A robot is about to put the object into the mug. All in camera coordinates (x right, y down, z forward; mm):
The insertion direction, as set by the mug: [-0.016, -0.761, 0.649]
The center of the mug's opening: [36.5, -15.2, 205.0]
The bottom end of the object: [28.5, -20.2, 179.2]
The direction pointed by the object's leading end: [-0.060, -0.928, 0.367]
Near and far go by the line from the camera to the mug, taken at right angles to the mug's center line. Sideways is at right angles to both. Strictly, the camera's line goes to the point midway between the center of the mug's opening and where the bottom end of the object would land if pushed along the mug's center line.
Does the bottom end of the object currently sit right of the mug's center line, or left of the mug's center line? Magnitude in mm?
Left, 2.2 mm
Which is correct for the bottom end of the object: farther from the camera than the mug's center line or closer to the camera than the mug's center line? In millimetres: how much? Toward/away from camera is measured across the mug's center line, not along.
Closer, 24.3 mm
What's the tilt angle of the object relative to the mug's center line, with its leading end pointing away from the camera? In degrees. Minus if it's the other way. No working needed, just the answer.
-19
